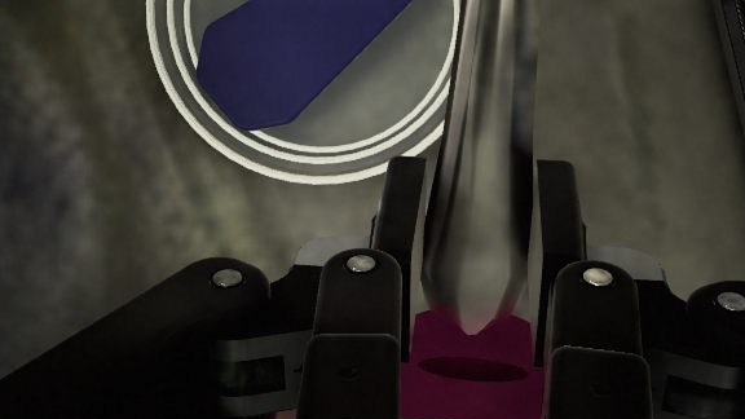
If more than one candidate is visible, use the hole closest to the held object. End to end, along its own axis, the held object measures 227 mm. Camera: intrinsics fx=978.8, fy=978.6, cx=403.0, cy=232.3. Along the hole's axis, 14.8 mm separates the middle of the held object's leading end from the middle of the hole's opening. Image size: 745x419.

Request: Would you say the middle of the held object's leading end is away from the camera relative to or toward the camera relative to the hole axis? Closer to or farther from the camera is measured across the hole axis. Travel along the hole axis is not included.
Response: toward

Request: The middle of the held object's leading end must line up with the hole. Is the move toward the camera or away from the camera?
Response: away

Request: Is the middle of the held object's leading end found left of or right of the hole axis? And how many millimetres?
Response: left, 1.9 mm

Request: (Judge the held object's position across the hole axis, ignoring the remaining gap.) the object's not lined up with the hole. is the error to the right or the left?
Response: to the left

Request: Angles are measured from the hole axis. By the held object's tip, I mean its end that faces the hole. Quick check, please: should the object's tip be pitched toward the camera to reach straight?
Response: Yes

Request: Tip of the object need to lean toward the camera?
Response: Yes

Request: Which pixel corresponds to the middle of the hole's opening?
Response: (472, 369)

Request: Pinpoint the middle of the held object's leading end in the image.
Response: (469, 324)

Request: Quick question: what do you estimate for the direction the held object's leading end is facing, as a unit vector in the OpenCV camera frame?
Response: [-0.03, 0.77, 0.63]

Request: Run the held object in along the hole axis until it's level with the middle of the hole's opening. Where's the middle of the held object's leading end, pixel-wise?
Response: (463, 378)

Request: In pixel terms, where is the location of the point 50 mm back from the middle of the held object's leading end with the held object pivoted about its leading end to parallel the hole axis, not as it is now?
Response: (492, 106)
